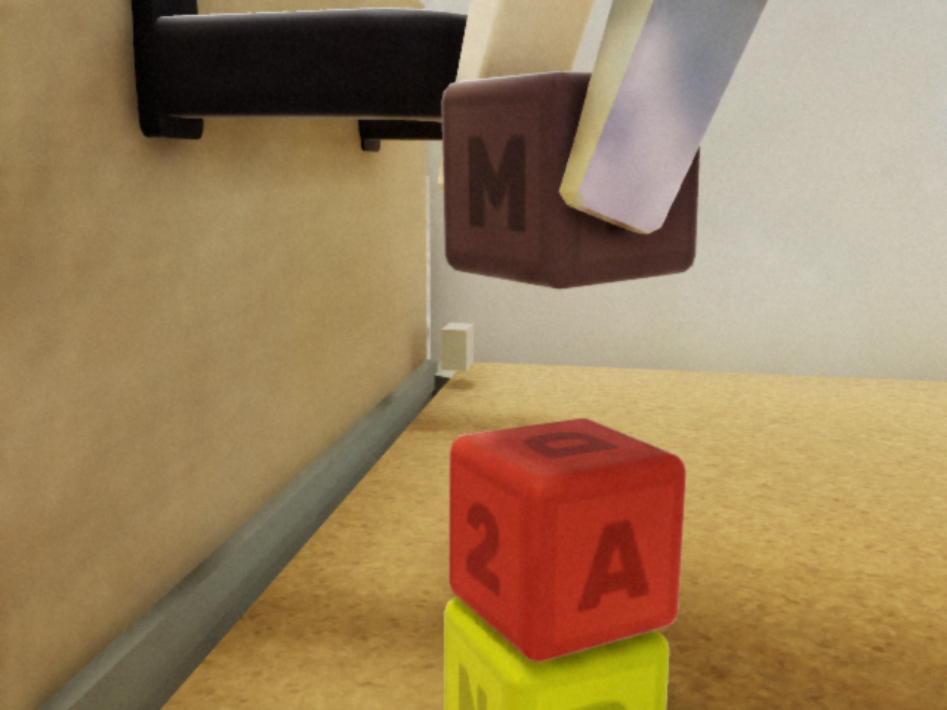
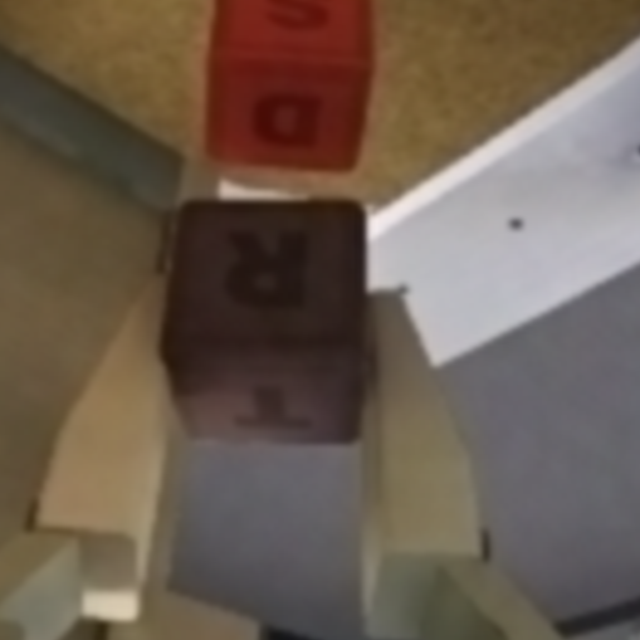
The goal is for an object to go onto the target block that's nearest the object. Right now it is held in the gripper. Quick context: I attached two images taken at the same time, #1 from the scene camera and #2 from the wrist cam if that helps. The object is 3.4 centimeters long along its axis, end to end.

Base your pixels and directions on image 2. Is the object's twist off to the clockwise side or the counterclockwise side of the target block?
counterclockwise

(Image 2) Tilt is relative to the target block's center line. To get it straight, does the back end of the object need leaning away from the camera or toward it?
Toward the camera

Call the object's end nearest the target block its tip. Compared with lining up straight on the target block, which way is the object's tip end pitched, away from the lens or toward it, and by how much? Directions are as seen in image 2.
Toward the lens, 2°

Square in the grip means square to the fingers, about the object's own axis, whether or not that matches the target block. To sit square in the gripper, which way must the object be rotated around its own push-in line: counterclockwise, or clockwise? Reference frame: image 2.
It must be rotated clockwise, by 6 degrees.

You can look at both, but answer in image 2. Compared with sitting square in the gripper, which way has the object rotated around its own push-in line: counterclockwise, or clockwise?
It has rotated counterclockwise, by 6 degrees.
